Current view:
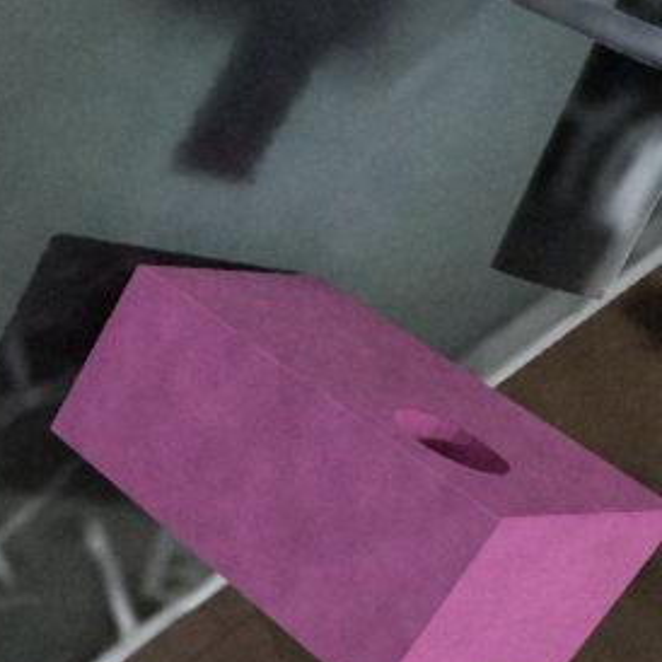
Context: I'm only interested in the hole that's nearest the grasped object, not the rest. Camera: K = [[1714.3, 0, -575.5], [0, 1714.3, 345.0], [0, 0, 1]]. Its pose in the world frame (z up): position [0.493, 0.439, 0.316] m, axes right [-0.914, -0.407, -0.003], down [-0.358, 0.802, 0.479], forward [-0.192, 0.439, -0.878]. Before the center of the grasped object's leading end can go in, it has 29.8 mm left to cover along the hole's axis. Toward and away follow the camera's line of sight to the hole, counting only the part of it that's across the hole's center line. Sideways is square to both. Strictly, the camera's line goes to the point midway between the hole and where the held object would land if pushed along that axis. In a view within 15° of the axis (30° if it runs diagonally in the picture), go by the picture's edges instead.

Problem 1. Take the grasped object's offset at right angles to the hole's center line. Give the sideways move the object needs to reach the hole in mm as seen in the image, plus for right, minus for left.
+1.6 mm

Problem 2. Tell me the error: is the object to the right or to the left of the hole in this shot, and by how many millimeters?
To the left, 1.6 millimeters

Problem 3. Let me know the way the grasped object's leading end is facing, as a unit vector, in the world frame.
[-0.16, 0.97, 0.17]

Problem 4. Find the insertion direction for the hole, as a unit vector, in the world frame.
[-0.14, 0.99, 0.00]

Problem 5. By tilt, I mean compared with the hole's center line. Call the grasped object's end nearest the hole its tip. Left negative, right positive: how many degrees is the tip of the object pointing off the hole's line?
7.2°

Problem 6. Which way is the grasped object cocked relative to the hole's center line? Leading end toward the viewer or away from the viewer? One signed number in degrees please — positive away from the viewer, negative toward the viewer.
-6.7

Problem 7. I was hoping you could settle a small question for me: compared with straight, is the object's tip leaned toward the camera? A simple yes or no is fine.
Yes
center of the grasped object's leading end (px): [545, 283]
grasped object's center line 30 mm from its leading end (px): [634, 100]
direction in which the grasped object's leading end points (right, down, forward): [-0.25, 0.92, 0.31]
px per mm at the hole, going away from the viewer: 1.8
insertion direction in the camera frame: [-0.28, 0.84, 0.46]
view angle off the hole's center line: 72.9°
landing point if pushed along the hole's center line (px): [441, 438]
